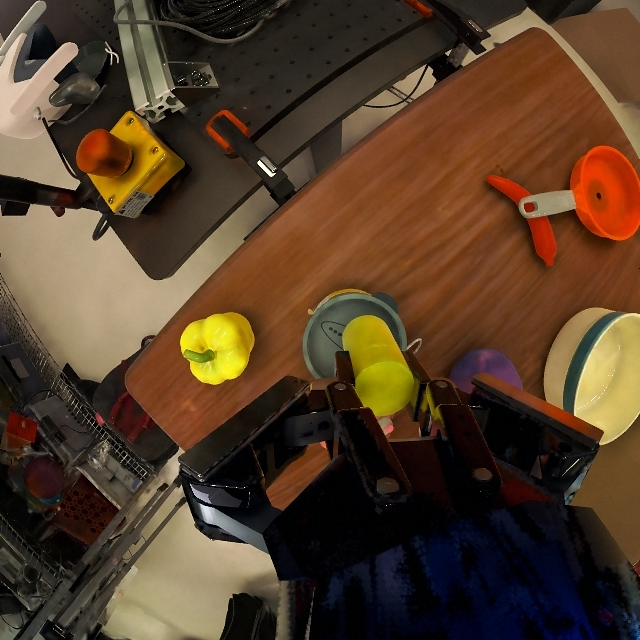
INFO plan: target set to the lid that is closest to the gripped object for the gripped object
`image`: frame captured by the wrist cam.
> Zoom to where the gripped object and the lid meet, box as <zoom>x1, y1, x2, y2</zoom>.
<zoom>250, 250, 440, 440</zoom>
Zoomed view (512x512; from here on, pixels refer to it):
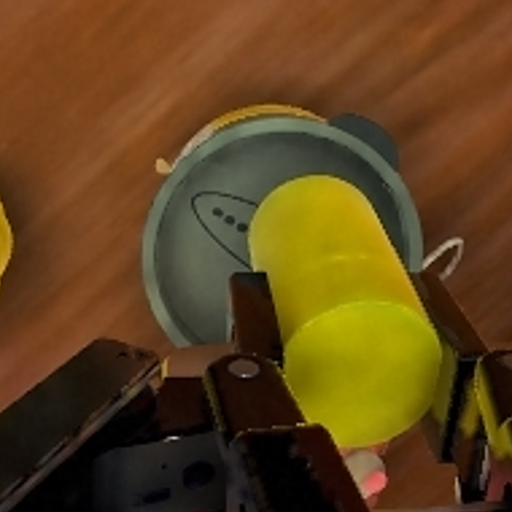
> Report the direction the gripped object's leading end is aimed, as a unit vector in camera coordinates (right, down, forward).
[0.00, -0.36, 0.93]
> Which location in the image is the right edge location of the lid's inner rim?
(409, 260)
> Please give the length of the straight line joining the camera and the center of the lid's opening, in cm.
20.2 cm
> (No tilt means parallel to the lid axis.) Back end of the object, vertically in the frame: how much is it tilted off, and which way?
11°, down
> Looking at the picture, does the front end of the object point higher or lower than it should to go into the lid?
higher
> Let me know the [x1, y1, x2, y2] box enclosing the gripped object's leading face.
[248, 174, 377, 294]
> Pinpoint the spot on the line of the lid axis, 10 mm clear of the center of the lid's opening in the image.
(286, 272)
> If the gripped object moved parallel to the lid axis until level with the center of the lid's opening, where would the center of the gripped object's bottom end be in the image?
(312, 232)
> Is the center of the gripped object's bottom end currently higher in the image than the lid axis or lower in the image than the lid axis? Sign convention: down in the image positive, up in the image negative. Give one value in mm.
-6.6
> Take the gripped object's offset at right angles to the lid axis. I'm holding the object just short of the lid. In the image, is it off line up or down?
up
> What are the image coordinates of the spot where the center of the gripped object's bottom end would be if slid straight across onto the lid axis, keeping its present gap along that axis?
(284, 264)
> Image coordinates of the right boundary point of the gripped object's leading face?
(377, 235)
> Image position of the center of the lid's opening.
(283, 260)
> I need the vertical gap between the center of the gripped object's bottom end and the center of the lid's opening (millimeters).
3.5 mm
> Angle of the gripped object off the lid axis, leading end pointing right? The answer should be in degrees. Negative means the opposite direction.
-2
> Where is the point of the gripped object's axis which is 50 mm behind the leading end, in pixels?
(351, 353)
